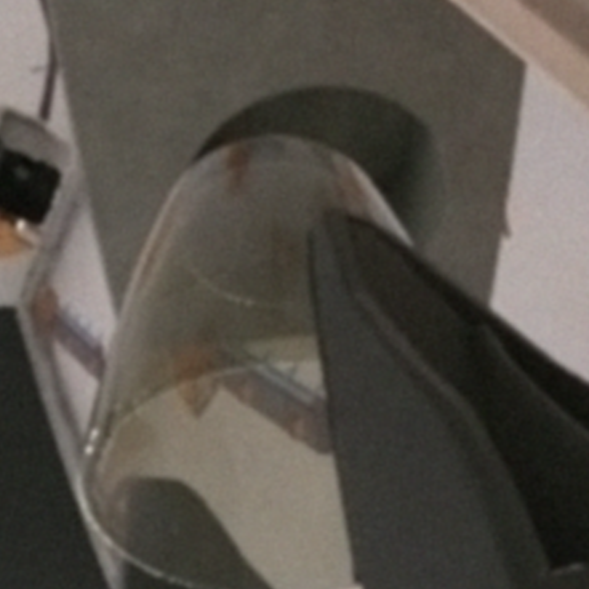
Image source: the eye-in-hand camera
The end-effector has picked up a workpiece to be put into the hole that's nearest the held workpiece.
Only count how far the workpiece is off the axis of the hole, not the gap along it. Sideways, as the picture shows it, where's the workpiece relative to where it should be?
Too far left

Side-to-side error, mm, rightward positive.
-12.2 mm

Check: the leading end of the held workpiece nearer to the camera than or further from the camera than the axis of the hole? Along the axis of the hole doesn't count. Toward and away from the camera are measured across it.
nearer

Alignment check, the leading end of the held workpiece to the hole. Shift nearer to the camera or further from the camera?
further

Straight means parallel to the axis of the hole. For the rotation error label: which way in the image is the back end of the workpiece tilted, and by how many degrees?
Left, 2°

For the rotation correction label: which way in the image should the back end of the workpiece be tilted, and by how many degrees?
Right, 2°

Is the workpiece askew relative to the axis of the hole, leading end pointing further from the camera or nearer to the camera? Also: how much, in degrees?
3 degrees further

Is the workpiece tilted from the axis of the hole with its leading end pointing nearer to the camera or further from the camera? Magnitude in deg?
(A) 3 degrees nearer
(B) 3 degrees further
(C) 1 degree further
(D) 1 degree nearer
B

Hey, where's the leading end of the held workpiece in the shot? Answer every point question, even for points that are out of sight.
(273, 230)

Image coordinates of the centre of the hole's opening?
(317, 204)

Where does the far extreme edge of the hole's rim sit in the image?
(331, 299)

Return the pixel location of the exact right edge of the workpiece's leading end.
(382, 214)

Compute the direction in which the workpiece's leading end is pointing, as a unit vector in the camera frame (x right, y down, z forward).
[-0.09, -0.54, 0.84]

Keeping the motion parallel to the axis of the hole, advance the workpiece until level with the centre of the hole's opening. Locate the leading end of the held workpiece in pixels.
(269, 198)
